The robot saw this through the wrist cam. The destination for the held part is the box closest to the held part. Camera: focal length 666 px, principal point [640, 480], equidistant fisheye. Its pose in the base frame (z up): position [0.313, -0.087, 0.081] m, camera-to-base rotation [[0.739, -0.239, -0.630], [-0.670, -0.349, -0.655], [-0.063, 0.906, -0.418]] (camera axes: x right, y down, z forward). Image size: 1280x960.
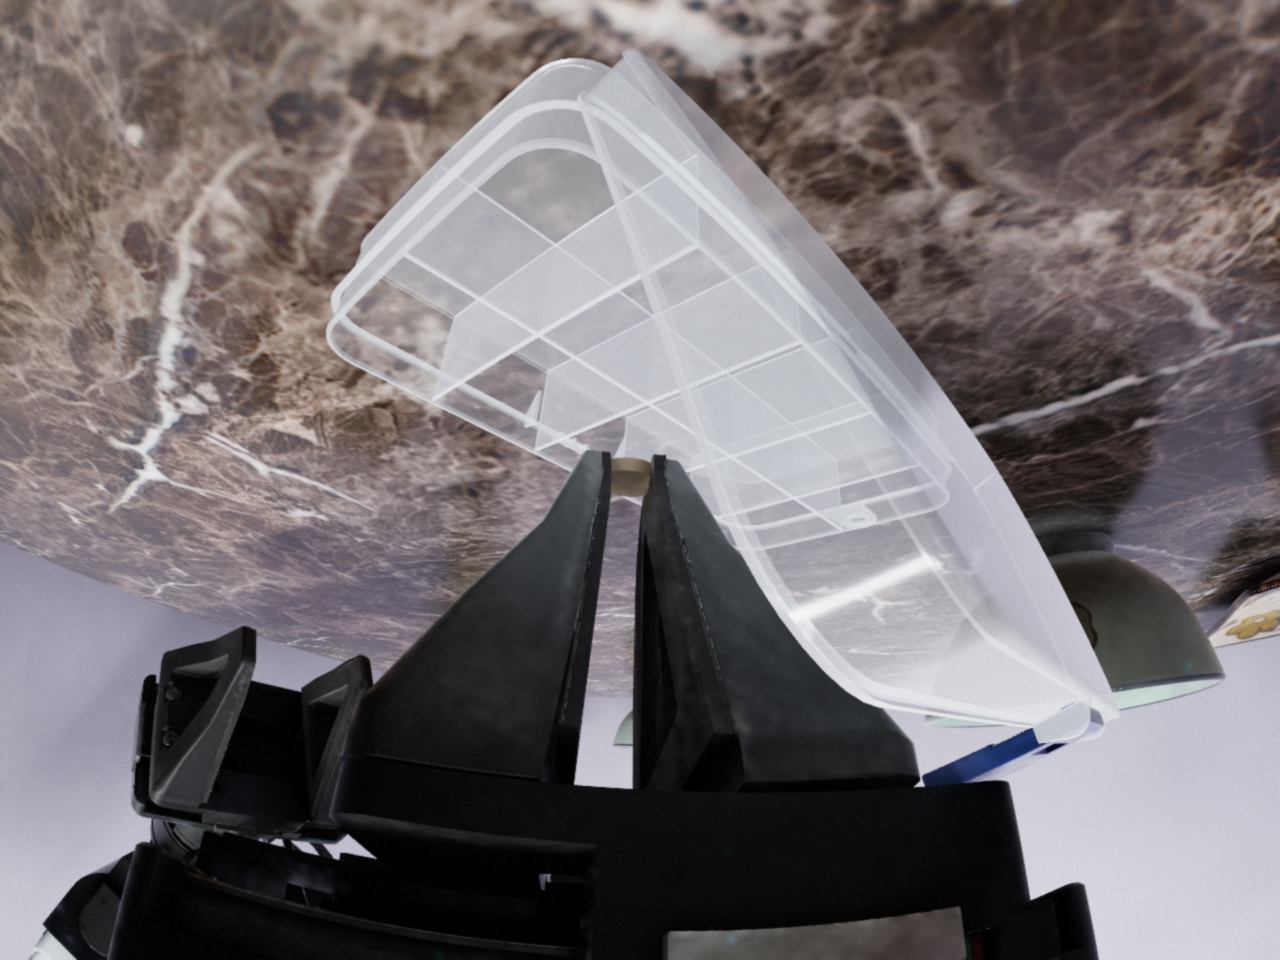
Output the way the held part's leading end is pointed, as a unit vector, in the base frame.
[-0.01, -0.01, -1.00]
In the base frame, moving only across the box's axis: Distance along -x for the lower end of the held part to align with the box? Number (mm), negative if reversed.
-0.3
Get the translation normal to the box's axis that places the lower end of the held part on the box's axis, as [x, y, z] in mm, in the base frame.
[0.3, -0.1, 0.0]
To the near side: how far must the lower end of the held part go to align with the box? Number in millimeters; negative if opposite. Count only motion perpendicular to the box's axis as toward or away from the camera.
0.1
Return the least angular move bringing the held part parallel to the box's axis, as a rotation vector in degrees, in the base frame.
[0, -1, 0]
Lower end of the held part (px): [629, 464]
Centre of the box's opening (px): [631, 454]
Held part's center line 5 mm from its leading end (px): [627, 487]
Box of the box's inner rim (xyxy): [537, 405, 728, 491]
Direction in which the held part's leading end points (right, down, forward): [0.06, -0.90, 0.43]
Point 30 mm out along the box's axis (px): [620, 600]
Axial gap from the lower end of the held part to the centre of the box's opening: 2.3 mm
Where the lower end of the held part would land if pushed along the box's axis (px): [630, 454]
